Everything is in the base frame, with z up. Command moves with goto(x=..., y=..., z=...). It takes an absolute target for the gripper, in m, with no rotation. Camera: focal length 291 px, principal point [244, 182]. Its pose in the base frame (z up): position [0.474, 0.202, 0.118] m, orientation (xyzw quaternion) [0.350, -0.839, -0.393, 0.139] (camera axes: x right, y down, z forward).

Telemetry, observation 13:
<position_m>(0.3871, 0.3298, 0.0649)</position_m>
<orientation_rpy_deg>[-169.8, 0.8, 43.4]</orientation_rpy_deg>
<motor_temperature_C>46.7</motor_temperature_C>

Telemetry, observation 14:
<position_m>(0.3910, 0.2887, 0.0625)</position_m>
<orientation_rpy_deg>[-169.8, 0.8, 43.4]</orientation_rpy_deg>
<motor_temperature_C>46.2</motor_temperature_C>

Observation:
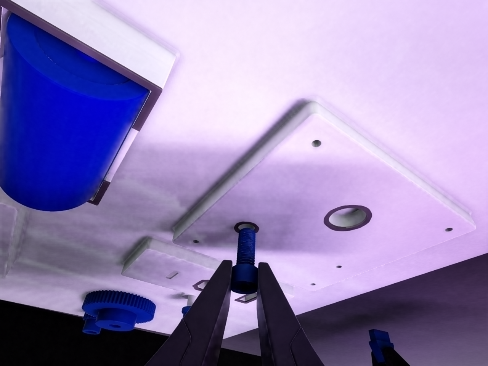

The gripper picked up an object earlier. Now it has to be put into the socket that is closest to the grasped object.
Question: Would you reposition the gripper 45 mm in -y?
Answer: goto(x=0.3910, y=0.2437, z=0.0625)
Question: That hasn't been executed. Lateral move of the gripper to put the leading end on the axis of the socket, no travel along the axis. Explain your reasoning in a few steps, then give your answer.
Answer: Now at (0.3910, 0.2887, 0.0625)
Move by (-0.0019, 0.0026, 0.0000)
x: 0.3910 - 0.0019 = 0.3891
y: 0.2887 + 0.0026 = 0.2913
z: 0.0625 + 0.0000 = 0.0625
=> goto(x=0.3891, y=0.2913, z=0.0625)
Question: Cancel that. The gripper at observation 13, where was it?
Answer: (0.3871, 0.3298, 0.0649)
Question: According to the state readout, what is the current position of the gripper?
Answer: (0.3910, 0.2887, 0.0625)
